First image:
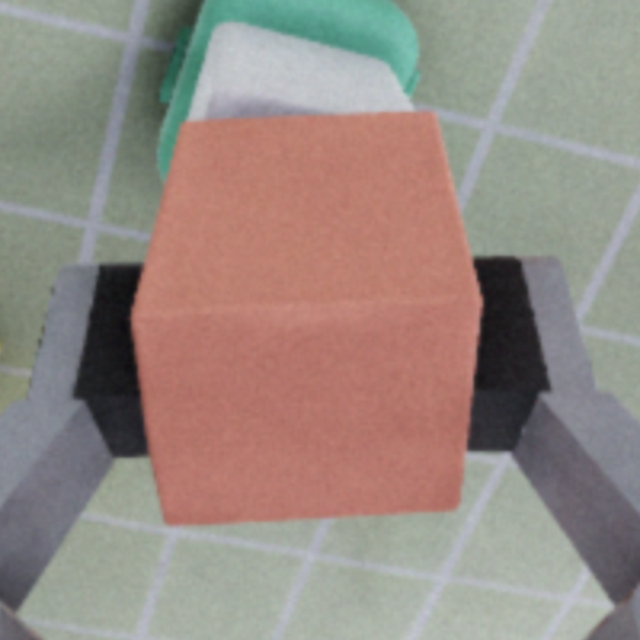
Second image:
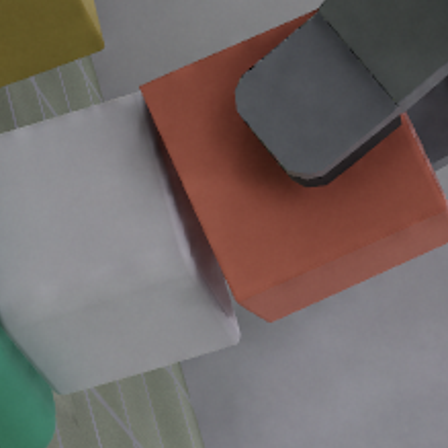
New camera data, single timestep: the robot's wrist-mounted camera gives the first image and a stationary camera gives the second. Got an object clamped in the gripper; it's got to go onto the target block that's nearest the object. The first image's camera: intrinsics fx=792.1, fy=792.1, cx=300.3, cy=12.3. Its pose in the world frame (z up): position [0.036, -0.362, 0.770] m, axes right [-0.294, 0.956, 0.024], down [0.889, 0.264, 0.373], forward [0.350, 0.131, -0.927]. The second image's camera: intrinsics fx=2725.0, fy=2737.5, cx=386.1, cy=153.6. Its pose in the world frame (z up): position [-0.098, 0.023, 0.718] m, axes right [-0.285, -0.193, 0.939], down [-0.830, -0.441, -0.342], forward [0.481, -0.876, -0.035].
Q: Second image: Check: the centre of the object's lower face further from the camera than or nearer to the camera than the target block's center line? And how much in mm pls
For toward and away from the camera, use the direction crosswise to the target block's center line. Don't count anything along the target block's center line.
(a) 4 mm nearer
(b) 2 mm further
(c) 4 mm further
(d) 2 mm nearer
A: d

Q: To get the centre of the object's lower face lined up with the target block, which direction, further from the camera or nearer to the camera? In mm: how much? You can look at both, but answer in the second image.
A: Further, 2 mm

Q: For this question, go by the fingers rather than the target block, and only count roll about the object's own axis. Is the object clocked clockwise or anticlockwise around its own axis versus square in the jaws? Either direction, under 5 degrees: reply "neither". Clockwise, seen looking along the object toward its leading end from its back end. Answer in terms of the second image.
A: neither

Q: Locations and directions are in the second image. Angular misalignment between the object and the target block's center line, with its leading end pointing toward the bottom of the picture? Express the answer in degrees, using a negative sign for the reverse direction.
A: 5

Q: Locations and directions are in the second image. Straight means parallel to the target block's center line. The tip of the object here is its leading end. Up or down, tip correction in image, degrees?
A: Up 5°

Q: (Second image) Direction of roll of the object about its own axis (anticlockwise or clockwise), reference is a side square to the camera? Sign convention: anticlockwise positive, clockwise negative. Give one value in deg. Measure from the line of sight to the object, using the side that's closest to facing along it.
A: -11

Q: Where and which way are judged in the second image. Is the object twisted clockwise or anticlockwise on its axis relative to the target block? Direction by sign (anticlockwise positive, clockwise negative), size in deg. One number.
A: 18

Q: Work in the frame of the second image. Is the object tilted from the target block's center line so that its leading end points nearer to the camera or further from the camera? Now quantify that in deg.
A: Nearer, 2 degrees

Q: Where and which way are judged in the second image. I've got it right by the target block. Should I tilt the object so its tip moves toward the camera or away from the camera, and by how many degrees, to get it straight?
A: Tip away from the camera, 2°
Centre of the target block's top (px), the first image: [297, 206]
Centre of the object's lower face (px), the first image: [311, 213]
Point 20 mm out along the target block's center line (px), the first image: [300, 303]
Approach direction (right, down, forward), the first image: [-0.02, -0.37, 0.93]
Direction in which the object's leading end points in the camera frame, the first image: [-0.01, -0.46, 0.89]
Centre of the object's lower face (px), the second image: [203, 209]
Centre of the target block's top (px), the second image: [193, 215]
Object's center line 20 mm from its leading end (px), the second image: [323, 153]
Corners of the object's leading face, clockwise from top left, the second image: [137, 84], [174, 125], [265, 326], [236, 303]
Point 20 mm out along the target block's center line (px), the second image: [316, 170]
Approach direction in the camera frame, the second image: [-0.94, 0.34, 0.03]
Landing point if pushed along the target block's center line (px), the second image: [191, 214]
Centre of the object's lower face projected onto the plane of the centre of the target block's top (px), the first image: [310, 205]

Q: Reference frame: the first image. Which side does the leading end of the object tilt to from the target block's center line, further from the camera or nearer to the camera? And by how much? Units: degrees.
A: Nearer, 5 degrees

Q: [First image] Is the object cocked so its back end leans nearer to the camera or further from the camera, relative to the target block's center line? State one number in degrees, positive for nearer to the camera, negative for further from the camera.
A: -5
